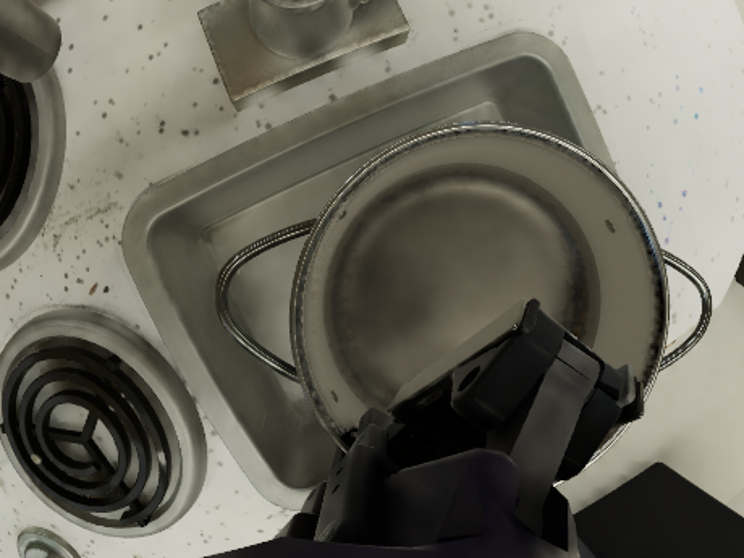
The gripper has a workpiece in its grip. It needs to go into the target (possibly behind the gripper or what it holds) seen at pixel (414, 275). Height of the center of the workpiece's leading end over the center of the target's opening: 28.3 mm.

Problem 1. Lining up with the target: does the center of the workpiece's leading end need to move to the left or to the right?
Left

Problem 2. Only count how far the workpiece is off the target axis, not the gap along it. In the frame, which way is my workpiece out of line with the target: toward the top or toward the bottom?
bottom

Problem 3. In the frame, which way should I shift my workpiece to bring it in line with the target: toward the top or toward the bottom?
top

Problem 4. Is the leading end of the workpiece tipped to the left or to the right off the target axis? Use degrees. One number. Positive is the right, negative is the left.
5

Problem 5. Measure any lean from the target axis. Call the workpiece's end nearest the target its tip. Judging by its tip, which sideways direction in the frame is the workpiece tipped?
Right

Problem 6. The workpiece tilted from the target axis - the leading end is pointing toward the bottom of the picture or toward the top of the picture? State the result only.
Down

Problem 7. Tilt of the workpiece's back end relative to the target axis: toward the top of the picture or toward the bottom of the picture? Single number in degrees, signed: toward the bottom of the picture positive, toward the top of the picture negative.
-5
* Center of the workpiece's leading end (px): (462, 303)
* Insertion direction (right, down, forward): [-0.24, -0.02, 0.97]
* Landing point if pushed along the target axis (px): (446, 292)
